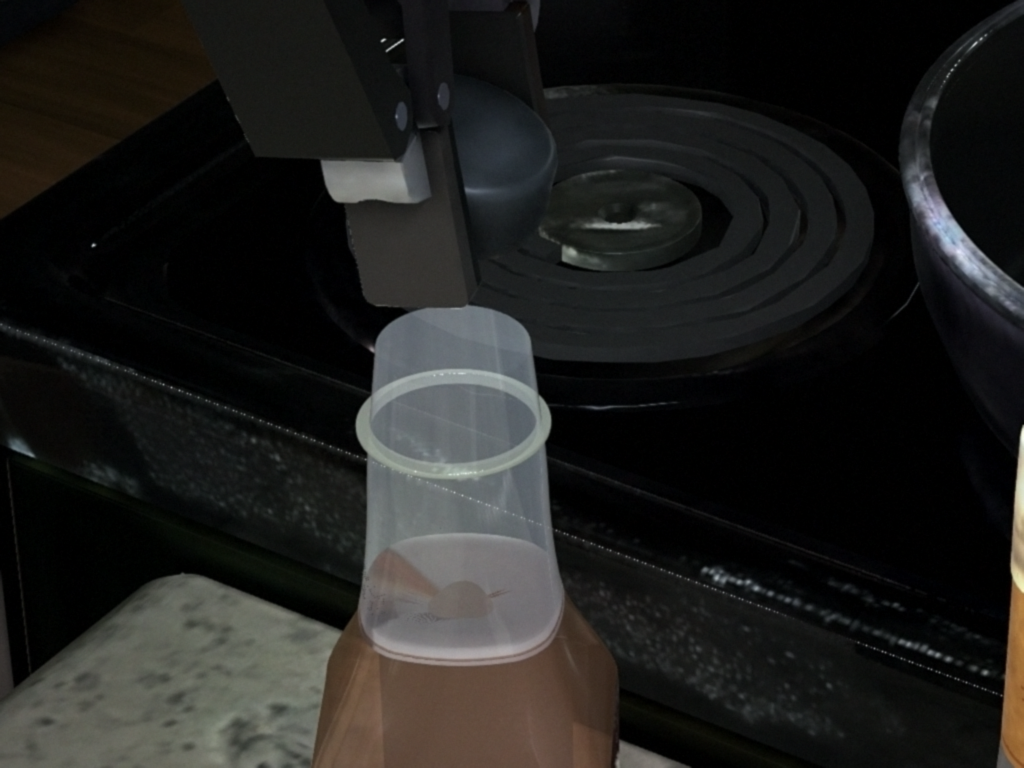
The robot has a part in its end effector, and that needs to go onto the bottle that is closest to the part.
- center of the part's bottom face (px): (441, 195)
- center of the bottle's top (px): (453, 343)
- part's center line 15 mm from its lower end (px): (460, 133)
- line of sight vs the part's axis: 54 degrees
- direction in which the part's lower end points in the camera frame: [-0.25, 0.74, 0.62]
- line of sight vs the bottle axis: 58 degrees
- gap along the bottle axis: 35 mm
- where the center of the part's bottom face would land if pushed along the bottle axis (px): (446, 350)

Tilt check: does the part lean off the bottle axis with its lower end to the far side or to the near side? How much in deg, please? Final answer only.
far side, 8 degrees

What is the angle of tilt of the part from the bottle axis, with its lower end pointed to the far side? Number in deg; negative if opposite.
8

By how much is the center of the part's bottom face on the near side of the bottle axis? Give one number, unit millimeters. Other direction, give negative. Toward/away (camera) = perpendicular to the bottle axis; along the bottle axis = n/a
3

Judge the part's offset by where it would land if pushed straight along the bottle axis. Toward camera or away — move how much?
3 mm away from the camera.
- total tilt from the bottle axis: 17 degrees
